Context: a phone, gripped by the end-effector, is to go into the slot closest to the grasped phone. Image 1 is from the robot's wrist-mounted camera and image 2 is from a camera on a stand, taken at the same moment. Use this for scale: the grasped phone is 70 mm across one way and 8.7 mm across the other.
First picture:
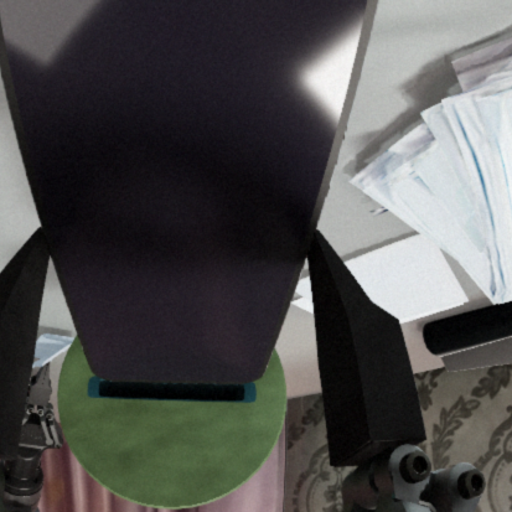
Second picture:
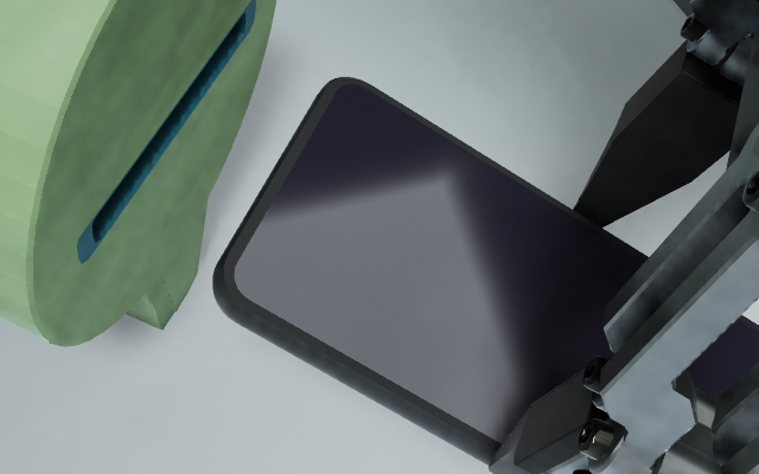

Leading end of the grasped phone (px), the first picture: [177, 375]
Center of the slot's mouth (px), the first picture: [171, 389]
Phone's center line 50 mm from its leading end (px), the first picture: [177, 295]
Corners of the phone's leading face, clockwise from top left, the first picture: [105, 366], [250, 368], [251, 385], [103, 382]
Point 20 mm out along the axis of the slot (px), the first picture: [170, 378]
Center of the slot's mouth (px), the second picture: [176, 119]
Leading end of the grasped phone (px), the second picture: [270, 172]
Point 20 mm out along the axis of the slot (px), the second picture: [255, 153]
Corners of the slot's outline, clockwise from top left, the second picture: [246, 9], [244, 36], [95, 247], [91, 223]
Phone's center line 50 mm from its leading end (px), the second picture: [458, 283]
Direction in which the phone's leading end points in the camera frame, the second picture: [-0.85, -0.51, -0.14]
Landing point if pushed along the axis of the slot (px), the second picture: [170, 128]
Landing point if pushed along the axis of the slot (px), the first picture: [177, 389]

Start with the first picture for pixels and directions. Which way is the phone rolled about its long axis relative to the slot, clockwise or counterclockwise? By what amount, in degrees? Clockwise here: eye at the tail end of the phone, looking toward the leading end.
0°

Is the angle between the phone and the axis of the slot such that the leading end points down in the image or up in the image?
Down

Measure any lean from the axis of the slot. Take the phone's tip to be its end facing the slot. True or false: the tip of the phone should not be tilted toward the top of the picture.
False

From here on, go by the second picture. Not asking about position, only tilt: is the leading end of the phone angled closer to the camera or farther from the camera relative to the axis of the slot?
Closer

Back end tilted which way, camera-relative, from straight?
Away from the camera.

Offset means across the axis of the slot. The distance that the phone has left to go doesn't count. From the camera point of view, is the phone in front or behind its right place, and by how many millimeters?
In front, 1.6 mm

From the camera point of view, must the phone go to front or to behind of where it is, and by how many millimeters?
To behind, 1.6 mm
